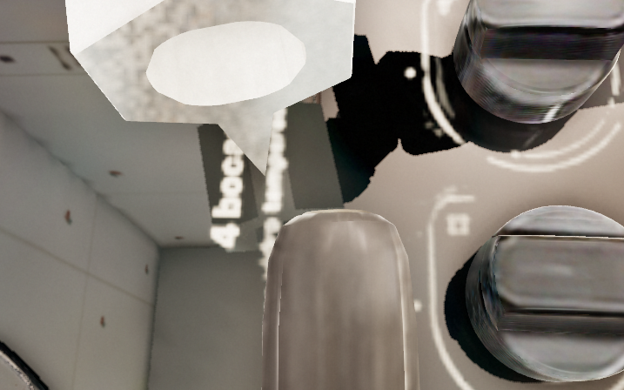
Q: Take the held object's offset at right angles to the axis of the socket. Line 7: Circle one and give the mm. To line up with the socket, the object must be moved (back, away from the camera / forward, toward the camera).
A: Forward, toward the camera, 4.6 mm
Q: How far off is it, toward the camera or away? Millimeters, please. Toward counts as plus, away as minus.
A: -4.6 mm
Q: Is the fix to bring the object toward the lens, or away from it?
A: Toward the lens, 4.6 mm.
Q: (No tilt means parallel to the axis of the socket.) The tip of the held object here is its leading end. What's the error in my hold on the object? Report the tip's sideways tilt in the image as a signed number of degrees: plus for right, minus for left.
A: 11°
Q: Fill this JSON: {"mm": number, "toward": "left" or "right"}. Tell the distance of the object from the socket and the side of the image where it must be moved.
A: {"mm": 13.9, "toward": "left"}
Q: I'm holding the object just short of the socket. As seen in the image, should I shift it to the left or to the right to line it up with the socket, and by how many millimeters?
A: To the left, 13.9 mm
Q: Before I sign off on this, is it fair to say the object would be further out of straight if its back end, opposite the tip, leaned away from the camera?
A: Yes
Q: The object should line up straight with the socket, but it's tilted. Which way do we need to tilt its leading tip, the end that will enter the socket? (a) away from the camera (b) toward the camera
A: a
